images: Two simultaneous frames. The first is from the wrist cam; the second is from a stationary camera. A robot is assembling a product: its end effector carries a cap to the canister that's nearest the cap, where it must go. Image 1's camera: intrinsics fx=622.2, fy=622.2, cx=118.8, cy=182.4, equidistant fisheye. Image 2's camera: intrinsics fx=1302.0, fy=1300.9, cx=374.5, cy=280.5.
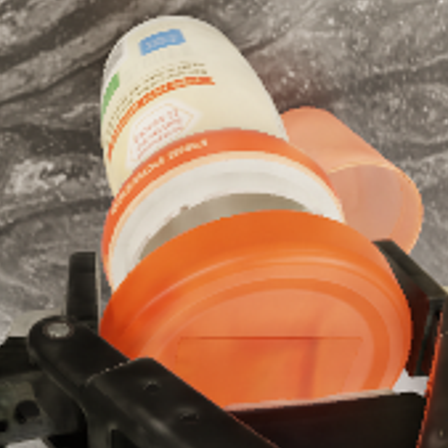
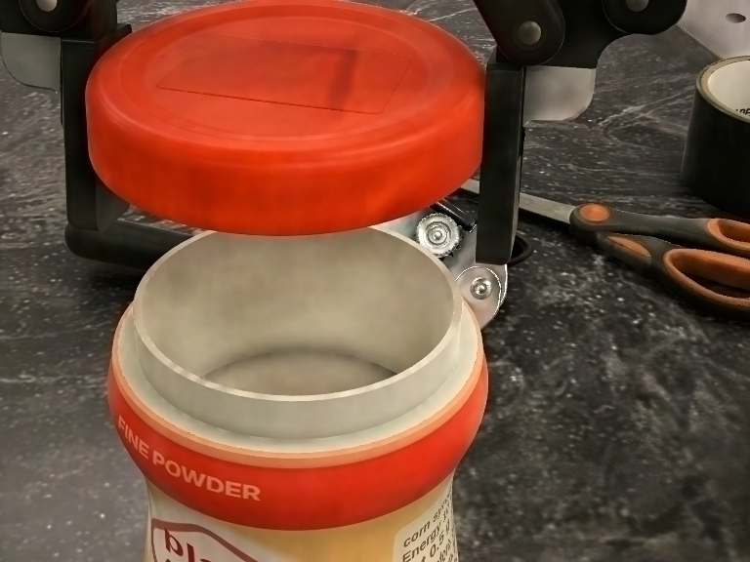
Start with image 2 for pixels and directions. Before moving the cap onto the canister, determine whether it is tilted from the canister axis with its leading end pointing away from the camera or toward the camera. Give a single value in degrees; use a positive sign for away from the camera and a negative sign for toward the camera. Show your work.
If it were straight, the cap would be seen about 63° from end-on
It's seen about 64° from end-on
Its rear end leans 64 - 63 = 1° away from the camera, so its leading end points toward the camera
So: -1
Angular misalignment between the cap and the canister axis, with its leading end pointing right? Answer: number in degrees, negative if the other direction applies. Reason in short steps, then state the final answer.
Leading end at (288, 135)
10 mm back along its center line: (287, 86)
If it were straight, that would be at (288, 86)
The difference has a component of 0.7 px left
At about 5.46 px/mm, that's 0.7 / 5.46 = 0.1 mm
Its rear end leans asin(0.1 / 10) = 1° that way, so its leading end points right
So: 1
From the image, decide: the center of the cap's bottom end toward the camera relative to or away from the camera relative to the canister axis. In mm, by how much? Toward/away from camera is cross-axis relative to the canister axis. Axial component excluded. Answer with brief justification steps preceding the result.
Image 2: leading end at (288, 135), canister at (298, 297)
Image 1: leading end at (252, 340), canister at (237, 284)
Let g be the gap along the axis, d the offset away from image 2's camera, and s the offset to the right in image 2
s ≈ -1.4 mm
In image 2 it looks 30.3 mm out along the axis: 0.83 g + 0.56 d = 30.3
In image 1 it looks 14.2 mm out along the axis: 0.65 g - 0.75 d + 0.08 s = 14.2
Solving: g = 31.2 mm, d = 7.9 mm
So: Away, 7.9 mm
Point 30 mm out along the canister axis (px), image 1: (259, 357)
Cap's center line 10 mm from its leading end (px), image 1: (260, 370)
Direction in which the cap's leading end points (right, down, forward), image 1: [-0.03, -0.48, 0.87]
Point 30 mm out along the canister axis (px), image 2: (296, 161)
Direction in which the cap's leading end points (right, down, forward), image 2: [-0.01, 0.84, 0.54]
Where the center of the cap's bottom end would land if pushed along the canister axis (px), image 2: (290, 275)
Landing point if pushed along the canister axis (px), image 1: (228, 264)
